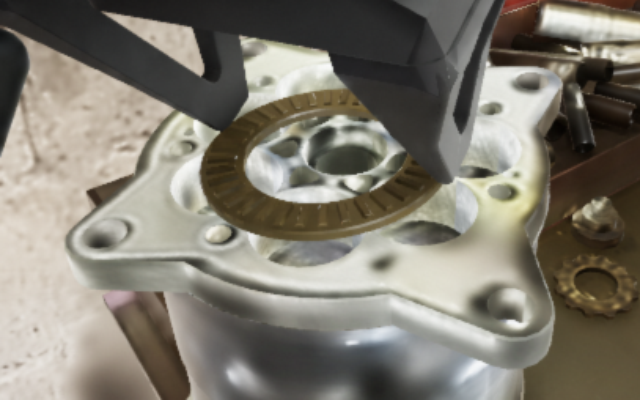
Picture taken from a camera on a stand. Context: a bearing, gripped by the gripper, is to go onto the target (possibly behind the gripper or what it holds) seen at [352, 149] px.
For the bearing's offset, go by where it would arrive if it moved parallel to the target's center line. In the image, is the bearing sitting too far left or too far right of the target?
Left
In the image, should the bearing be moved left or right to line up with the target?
Right
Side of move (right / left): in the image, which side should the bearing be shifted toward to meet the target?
Right
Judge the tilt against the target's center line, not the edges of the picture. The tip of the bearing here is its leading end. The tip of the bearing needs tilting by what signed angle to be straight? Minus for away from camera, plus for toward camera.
-2°
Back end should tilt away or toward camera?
toward
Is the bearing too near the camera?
Yes
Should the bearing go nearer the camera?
No
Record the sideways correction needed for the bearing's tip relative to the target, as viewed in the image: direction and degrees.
Left, 3°
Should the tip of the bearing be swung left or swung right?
It should be swung left.
